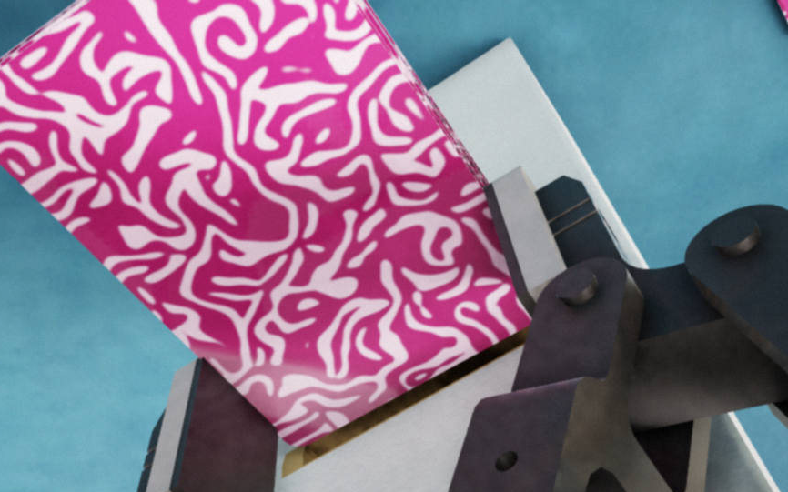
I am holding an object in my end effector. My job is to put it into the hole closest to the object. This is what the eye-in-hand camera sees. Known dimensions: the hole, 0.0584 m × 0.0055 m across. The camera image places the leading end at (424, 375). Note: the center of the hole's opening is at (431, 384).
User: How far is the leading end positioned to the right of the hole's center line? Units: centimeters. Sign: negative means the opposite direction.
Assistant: +0.01
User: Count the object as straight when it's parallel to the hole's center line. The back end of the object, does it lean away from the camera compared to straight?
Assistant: No
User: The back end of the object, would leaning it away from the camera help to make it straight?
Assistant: Yes
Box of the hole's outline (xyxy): [302, 297, 572, 465]
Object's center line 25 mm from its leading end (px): (349, 285)
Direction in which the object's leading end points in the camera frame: [0.56, 0.65, 0.51]
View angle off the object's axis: 52 degrees
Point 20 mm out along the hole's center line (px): (370, 311)
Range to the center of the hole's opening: 18.3 cm
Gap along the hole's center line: 0.23 cm
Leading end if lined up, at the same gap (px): (424, 376)
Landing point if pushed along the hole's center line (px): (431, 383)
